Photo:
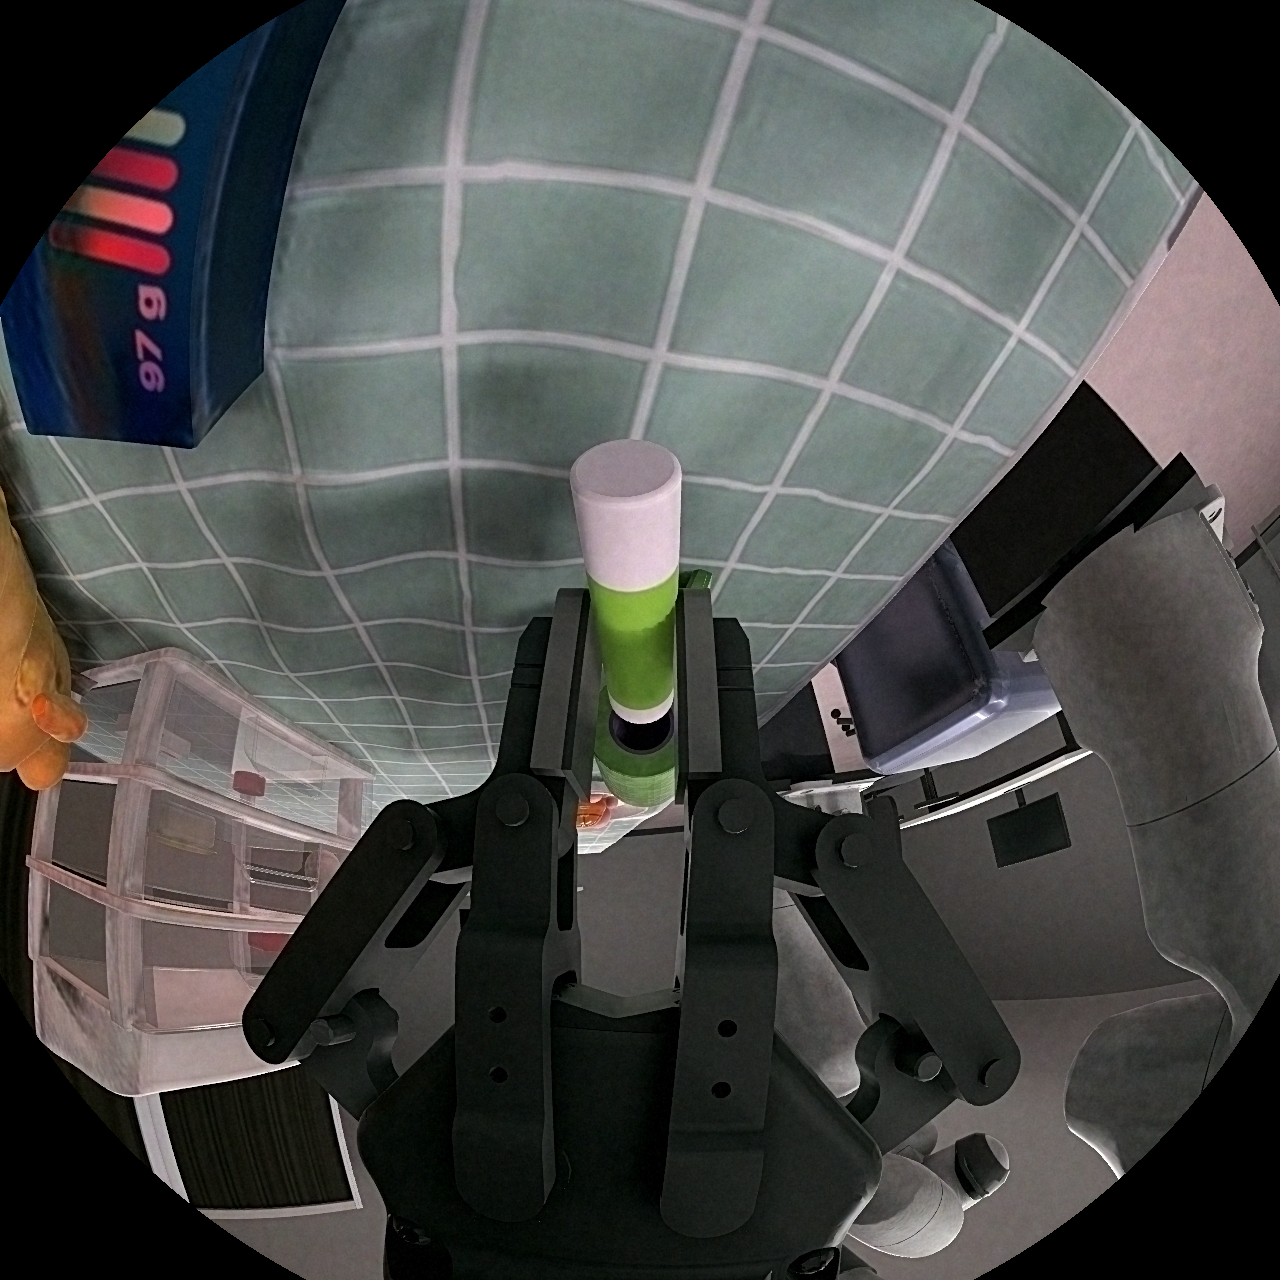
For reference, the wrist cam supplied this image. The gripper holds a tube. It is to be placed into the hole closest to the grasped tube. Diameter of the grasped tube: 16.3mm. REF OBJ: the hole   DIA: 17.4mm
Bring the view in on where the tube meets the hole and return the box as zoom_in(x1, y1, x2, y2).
zoom_in(460, 530, 780, 850)
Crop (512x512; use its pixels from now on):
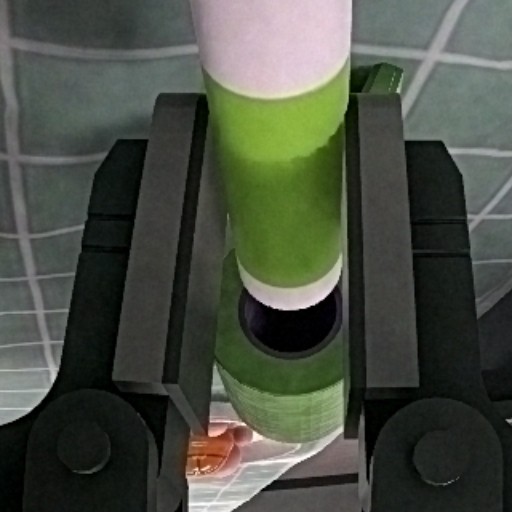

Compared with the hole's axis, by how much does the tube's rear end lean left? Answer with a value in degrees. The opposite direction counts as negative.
1

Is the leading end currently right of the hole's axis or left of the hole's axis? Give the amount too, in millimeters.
Right, 0.3 mm

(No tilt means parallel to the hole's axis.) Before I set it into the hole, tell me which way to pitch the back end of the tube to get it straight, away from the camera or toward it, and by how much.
Toward the camera by 5°

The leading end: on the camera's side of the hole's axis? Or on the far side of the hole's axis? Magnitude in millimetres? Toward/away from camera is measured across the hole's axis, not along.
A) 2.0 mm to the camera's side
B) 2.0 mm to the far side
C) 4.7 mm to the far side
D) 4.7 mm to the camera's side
A

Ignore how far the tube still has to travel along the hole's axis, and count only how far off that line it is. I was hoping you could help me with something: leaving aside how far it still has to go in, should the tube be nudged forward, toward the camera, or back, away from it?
back

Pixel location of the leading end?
[290, 265]

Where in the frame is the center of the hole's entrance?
[290, 308]

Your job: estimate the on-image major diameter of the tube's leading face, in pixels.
103 px

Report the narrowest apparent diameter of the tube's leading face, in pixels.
90 px

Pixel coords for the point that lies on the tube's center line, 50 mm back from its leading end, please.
[274, 47]

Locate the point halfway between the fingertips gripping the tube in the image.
[281, 180]

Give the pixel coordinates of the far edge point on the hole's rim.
[288, 266]

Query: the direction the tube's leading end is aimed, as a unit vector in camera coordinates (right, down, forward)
[0.04, 0.57, 0.82]

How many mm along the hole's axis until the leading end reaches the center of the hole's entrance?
25.7 mm

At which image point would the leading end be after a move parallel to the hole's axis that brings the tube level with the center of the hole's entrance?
[293, 318]

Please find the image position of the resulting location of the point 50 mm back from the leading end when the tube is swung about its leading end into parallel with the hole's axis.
[280, 77]

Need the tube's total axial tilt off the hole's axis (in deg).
5 degrees
